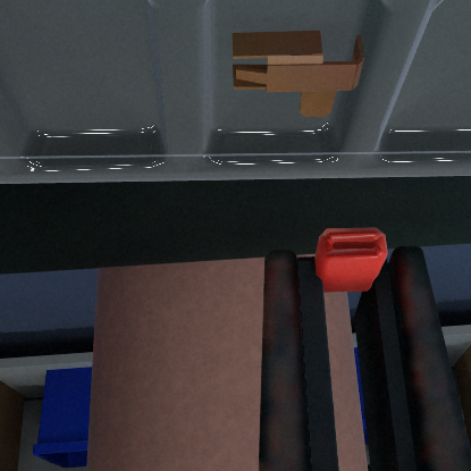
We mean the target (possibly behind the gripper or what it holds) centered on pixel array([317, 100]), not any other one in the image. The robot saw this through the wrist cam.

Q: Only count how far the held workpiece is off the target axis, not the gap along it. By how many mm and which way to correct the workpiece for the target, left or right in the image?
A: 1.6 mm left
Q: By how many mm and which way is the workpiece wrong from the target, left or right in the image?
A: 1.6 mm right
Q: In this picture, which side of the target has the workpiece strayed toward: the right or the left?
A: It has strayed toward the right.
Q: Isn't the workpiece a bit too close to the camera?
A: No
